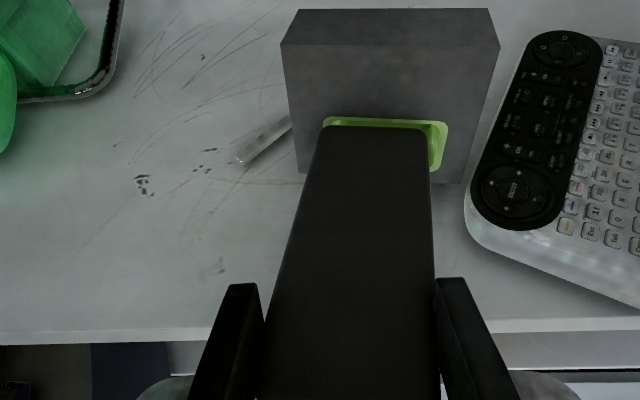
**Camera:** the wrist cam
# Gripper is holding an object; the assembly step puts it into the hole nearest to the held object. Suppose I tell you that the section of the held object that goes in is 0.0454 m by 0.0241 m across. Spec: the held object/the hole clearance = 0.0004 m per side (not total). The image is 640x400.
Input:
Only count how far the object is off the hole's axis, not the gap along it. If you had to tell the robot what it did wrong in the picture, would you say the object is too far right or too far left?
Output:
I'd say it's too far left.
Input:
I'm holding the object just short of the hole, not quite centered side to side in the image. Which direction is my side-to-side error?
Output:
Leftward.
